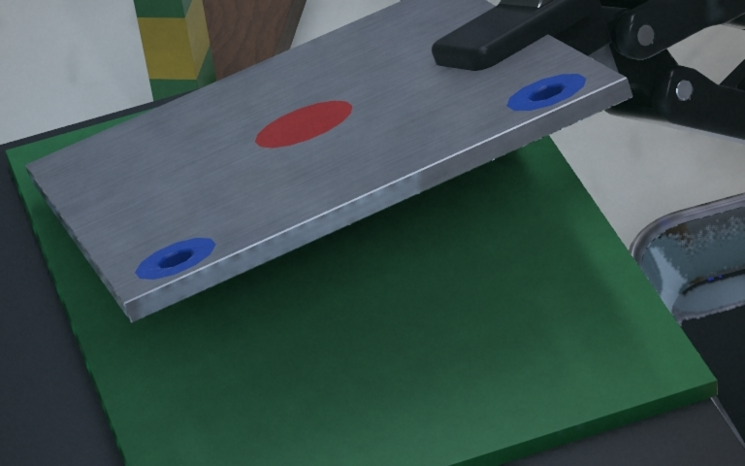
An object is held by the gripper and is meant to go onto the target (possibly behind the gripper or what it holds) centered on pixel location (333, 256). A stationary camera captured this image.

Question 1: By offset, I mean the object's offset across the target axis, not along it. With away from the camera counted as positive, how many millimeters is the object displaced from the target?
3 mm

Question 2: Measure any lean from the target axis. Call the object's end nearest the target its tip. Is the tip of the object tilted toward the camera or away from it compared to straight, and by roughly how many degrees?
Toward the camera, 18°

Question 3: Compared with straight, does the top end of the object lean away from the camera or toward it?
away

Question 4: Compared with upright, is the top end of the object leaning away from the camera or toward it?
away

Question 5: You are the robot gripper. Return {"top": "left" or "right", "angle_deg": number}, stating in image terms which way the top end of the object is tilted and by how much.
{"top": "left", "angle_deg": 11}

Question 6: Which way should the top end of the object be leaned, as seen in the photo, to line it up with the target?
Right

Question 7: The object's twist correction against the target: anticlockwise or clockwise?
The twist correction is clockwise.

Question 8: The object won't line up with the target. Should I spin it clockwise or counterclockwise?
Spin it 3° clockwise.

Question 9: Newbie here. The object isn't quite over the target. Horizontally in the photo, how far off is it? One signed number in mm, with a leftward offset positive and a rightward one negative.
+1 mm

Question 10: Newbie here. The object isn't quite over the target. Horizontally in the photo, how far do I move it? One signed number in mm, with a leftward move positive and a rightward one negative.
-1 mm
